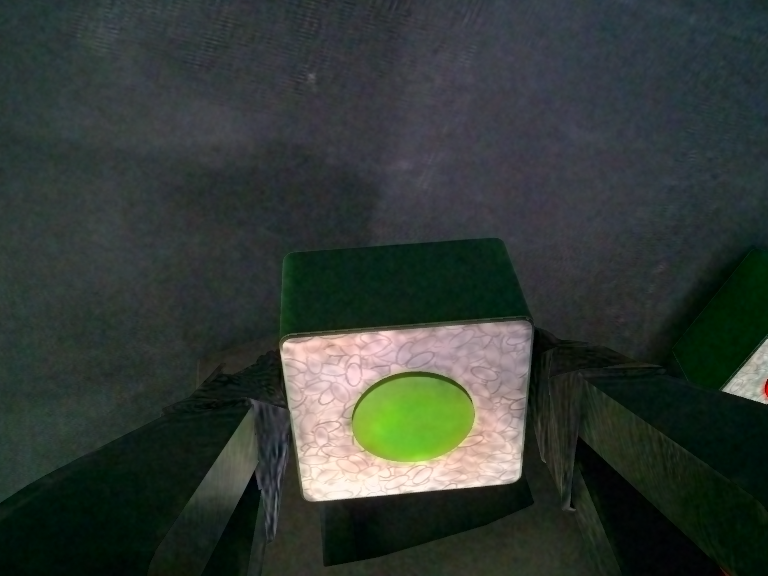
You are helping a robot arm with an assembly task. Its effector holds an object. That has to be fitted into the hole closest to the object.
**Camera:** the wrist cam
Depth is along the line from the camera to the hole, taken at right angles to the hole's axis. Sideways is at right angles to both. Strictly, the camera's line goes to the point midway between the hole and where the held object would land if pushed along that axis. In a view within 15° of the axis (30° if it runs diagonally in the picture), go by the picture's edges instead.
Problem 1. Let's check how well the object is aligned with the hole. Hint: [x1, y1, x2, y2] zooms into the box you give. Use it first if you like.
[260, 106, 730, 576]
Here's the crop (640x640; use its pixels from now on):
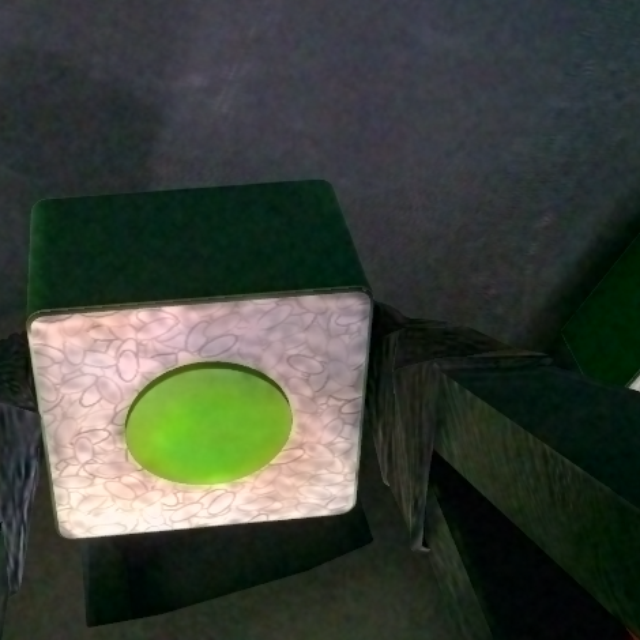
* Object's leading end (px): (198, 464)
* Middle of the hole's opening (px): (214, 513)
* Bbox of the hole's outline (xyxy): [74, 400, 376, 636]
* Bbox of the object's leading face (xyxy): [57, 394, 354, 542]
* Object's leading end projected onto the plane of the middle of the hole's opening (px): (227, 520)
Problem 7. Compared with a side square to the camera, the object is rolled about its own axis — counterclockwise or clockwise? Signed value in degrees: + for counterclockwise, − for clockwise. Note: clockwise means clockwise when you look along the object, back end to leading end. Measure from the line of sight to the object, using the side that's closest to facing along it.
4
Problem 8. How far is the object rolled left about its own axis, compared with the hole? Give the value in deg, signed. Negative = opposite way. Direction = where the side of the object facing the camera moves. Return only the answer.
2
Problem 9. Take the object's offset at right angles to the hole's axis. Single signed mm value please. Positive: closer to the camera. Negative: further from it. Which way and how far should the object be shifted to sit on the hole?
-2
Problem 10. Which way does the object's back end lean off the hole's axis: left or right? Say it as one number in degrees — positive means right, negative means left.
17
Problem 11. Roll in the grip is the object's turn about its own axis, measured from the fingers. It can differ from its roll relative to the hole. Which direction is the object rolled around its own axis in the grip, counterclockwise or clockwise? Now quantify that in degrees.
1° counterclockwise
